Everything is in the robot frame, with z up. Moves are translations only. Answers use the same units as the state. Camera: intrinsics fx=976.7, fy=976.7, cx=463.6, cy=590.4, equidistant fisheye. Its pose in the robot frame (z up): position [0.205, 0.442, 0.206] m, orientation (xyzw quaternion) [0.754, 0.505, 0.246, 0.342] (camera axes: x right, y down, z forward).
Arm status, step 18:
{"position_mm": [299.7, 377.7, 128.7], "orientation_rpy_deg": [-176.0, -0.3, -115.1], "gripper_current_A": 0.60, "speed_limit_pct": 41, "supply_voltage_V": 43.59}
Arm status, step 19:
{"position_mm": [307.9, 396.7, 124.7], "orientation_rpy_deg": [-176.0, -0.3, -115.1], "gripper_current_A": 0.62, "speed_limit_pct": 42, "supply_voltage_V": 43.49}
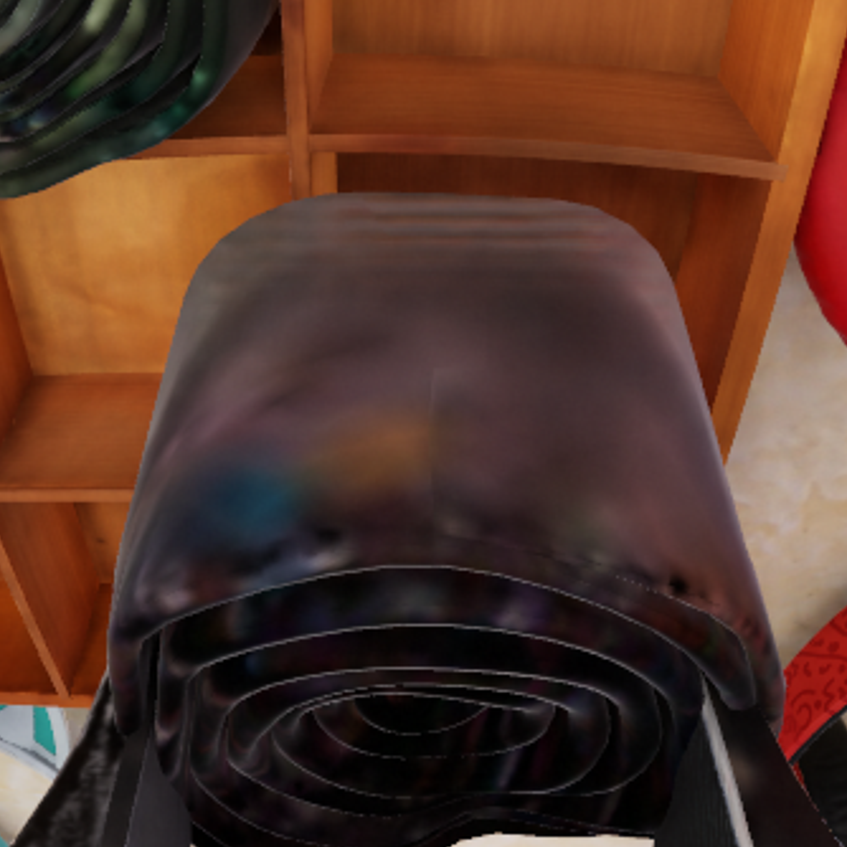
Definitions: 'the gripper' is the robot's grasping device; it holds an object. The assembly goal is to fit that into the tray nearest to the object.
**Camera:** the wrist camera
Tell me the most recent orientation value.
[-176.0, -0.3, -115.1]

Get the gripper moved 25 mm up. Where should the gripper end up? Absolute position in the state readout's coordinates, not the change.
[307.9, 396.7, 149.7]

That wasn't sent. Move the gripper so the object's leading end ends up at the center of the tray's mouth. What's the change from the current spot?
[14.6, 15.0, -25.2]

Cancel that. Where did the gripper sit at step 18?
[299.7, 377.7, 128.7]
